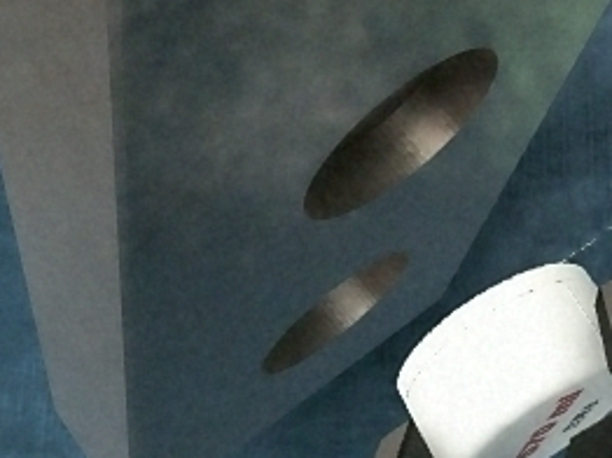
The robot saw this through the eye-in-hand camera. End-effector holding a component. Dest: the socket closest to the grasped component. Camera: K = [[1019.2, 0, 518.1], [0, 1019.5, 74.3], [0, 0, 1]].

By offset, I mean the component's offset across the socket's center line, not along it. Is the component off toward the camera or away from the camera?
away from the camera
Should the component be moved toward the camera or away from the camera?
toward the camera
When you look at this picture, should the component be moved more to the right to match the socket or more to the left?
right
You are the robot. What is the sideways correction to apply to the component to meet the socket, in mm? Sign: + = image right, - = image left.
+8.6 mm
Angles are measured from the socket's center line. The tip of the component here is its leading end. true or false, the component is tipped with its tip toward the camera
false
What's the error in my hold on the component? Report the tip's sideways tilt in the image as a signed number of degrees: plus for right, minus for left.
8°
